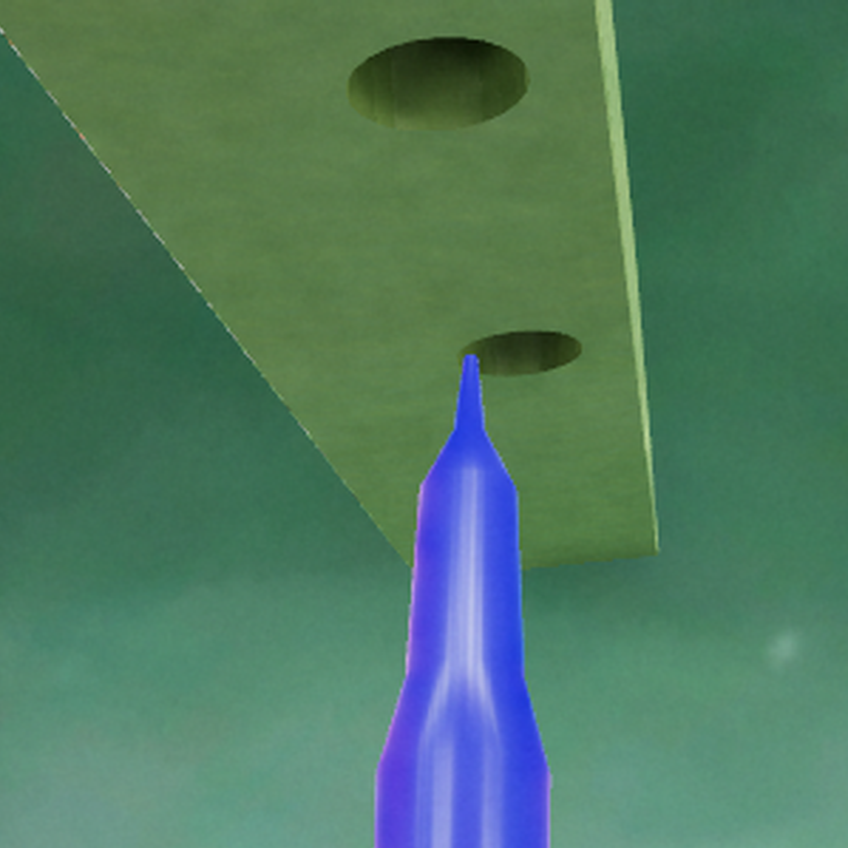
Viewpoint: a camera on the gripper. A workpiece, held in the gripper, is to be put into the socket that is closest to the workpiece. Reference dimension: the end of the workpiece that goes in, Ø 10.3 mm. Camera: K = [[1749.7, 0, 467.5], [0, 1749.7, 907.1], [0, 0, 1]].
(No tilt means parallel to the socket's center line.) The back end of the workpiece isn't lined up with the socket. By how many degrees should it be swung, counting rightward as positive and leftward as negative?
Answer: +5°
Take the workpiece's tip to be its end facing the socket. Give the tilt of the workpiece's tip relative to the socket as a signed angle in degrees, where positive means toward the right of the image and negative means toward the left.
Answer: +5°
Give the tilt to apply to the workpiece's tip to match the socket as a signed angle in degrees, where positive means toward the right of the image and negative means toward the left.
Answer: -5°
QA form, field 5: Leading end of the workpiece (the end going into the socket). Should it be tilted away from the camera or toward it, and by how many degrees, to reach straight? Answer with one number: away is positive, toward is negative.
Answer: -10°
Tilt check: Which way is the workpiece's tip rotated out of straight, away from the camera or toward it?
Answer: The tip is rotated 10° away from the camera.
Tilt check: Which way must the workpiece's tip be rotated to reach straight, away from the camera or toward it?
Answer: The tip must be rotated 10° toward the camera.
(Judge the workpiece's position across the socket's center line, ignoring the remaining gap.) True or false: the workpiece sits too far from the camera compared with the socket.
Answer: False
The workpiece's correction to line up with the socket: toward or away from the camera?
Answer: Away
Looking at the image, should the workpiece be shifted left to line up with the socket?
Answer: Yes
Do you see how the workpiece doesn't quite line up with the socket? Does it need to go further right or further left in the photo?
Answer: It needs to go further left.
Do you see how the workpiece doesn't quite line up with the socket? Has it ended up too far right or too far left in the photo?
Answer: It's ended up too far right.
